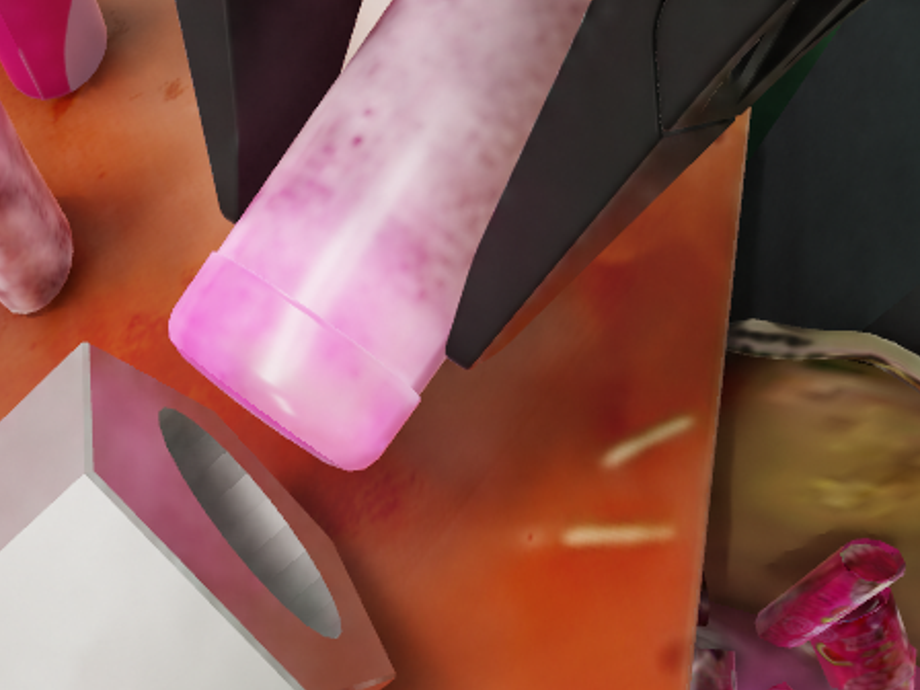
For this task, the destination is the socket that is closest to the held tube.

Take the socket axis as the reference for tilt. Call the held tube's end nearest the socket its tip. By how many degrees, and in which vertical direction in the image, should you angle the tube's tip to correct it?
13° up
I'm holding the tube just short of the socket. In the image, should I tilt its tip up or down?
Up
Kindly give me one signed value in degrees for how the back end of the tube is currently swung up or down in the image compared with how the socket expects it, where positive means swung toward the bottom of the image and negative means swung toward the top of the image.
-13°
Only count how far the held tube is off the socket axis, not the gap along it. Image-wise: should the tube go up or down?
Down
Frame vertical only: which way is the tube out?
Toward the top
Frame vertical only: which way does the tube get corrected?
Toward the bottom
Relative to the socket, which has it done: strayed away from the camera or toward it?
away
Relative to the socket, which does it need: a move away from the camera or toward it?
toward
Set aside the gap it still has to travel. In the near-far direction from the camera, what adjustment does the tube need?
Move it nearer the camera.
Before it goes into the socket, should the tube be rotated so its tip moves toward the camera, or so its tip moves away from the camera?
It should be rotated so its tip moves away from the camera.
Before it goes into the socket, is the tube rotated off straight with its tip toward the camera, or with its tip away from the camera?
It's rotated with its tip toward the camera.
